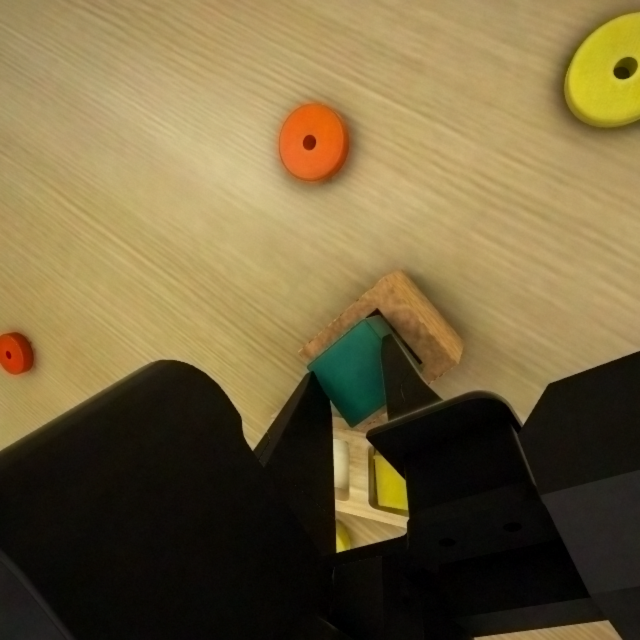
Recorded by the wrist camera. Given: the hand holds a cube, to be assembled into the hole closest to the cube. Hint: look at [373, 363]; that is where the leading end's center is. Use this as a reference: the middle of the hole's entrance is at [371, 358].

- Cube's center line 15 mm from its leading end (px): [364, 370]
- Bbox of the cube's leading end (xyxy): [326, 313, 425, 412]
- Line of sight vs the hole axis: 24 degrees
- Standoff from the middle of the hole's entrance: 2.8 mm
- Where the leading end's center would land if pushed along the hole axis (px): [375, 362]
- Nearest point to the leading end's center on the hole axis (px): [370, 360]
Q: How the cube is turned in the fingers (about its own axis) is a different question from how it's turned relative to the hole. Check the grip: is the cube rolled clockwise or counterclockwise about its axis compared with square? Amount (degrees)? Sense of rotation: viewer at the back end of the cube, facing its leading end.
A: 12 degrees counterclockwise
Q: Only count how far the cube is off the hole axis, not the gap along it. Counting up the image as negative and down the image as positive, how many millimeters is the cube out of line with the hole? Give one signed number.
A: +1.3 mm
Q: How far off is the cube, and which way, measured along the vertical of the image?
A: 1.3 mm toward the bottom
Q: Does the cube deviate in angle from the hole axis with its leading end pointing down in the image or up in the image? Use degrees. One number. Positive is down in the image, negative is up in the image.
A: +7
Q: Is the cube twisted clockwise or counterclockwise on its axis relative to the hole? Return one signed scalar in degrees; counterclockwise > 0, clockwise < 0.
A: 0
